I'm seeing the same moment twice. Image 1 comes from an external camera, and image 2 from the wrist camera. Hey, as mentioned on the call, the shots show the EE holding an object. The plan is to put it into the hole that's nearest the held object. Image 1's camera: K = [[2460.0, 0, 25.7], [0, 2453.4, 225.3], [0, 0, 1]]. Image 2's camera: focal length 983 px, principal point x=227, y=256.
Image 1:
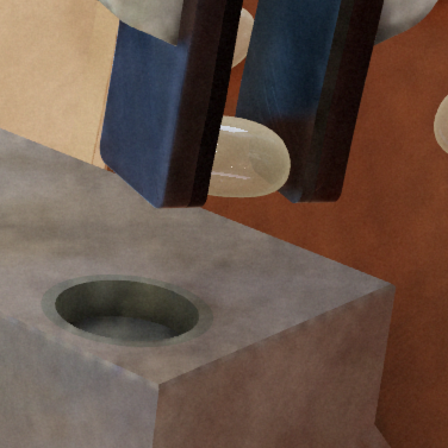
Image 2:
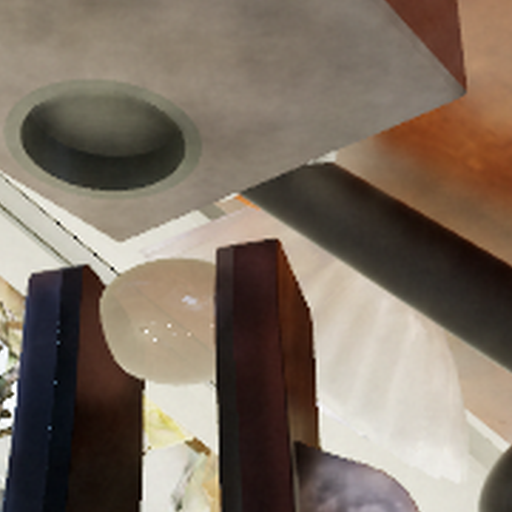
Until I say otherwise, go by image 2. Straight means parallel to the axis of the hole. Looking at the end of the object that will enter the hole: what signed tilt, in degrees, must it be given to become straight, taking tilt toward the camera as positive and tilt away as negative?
7°
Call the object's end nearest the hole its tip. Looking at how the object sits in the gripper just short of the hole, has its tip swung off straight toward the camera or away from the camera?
Its tip has swung 7° away from the camera.
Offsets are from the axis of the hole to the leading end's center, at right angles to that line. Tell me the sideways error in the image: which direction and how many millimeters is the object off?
Right, 11.4 mm
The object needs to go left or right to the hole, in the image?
Left
